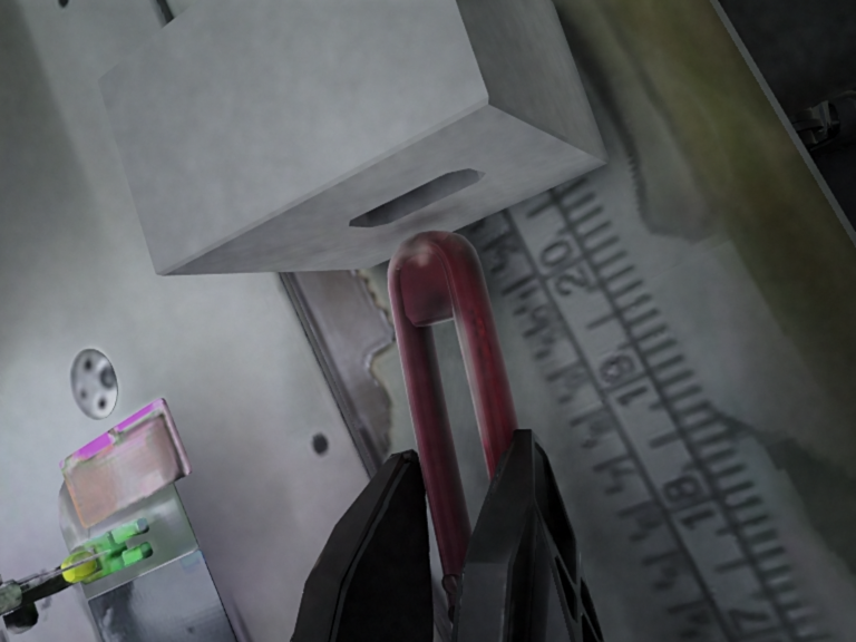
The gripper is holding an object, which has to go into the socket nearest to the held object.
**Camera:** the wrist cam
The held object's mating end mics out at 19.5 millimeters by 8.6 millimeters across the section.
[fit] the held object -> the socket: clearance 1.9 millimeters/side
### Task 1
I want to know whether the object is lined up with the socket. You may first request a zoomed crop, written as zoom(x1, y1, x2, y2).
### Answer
zoom(190, 100, 680, 590)
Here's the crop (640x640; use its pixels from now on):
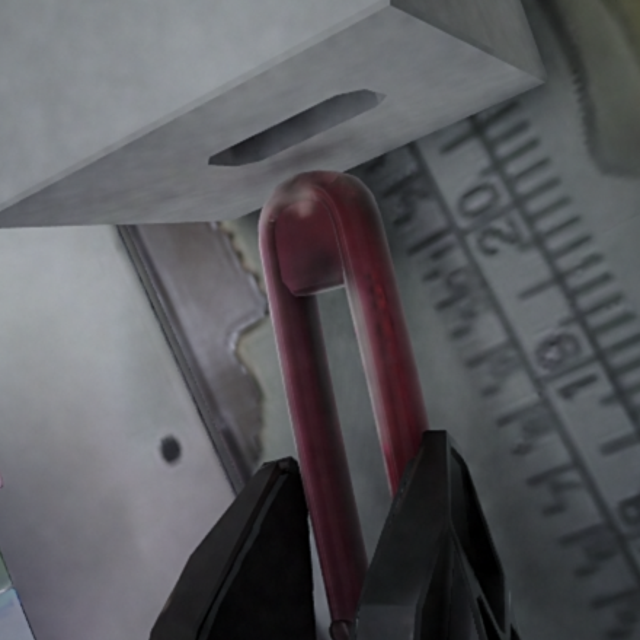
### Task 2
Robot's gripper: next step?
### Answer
Tilt the object's back end 7.2 degrees right, pivoting on its leading end. Turn it 8.0 degrees clockwise, as seen from its back end. Shift the object 16.3 mm toward the camera. Then slide it straight in.
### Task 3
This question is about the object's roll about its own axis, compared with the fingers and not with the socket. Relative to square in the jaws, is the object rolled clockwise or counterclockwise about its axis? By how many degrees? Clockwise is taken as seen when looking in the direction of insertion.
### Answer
6.0 degrees counterclockwise
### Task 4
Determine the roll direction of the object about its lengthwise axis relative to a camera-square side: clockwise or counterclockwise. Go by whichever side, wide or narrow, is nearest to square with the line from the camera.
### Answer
Counterclockwise
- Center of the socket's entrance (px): [295, 130]
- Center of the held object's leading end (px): [307, 174]
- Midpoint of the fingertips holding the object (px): [367, 446]
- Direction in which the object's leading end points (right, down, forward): [-0.19, -0.98, 0.07]
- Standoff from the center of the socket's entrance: 2.5 mm
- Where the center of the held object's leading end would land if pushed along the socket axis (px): [302, 158]
